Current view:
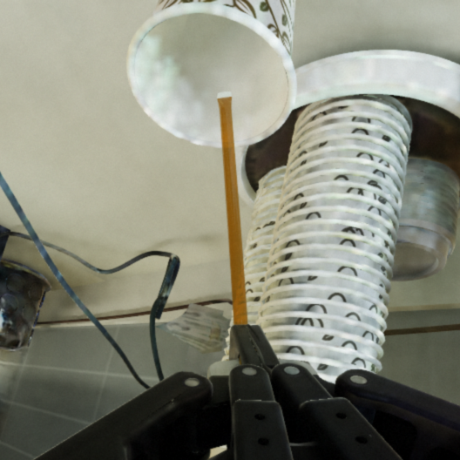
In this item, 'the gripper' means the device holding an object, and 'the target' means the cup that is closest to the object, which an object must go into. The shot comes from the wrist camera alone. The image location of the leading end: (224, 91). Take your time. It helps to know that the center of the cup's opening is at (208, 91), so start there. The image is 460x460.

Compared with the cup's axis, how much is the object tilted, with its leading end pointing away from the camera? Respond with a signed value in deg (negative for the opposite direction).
5

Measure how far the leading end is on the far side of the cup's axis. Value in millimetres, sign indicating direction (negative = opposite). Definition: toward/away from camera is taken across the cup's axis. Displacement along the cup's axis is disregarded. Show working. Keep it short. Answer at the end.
Leading end at (224, 91), cup at (208, 91)
Gap along the axis ≈ 3.8 mm
Pushed straight in, it lands at (225, 85)
Its miss has a component of 10.3 px toward the camera
Scale that way ≈ 1.52 px/mm
Offset = 10.3 / 1.52 = 6.8 mm
Answer: -6.8

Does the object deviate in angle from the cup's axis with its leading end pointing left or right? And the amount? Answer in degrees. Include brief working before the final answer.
Leading end at (224, 91)
50 mm back along its center line: (229, 175)
If it were straight, that would be at (203, 176)
The difference has a component of 25.0 px right
At about 2.08 px/mm, that's 25.0 / 2.08 = 12.0 mm
Its tail end leans asin(12.0 / 50) = 14° that way, so its leading end points left
Answer: left, 14°

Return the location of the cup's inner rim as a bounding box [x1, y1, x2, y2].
[132, 15, 289, 145]

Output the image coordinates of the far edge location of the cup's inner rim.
(197, 142)

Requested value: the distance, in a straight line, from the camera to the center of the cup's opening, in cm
25.7 cm

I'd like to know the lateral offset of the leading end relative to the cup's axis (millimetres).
10.2 mm
